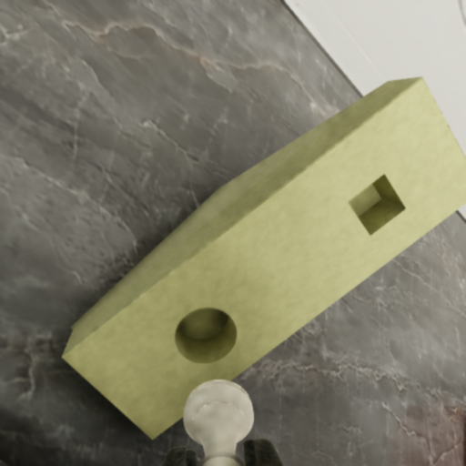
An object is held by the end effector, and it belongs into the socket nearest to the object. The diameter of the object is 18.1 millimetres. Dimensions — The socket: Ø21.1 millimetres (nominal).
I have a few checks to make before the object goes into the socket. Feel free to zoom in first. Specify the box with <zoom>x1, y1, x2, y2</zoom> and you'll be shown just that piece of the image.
<zoom>110, 226, 350, 466</zoom>
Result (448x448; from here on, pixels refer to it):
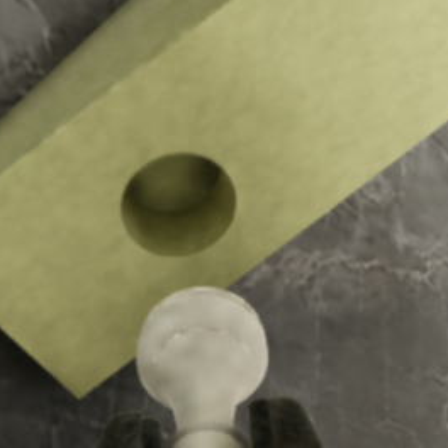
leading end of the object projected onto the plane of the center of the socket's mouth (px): (179, 215)
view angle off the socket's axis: 30°

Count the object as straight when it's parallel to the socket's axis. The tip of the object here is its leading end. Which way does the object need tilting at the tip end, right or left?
Left

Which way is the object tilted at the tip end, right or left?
Right
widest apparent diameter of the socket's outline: 117 px
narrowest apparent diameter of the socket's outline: 102 px
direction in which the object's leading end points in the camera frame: [-0.06, -0.28, 0.96]
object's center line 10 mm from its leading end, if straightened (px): (210, 387)
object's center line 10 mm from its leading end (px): (203, 388)

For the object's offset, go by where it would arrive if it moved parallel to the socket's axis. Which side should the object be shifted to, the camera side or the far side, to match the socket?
The camera side, 2.0 mm.

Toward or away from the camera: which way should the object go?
Toward the camera
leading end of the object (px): (201, 337)
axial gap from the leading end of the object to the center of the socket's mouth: 34.0 mm
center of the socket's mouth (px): (179, 205)
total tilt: 6°
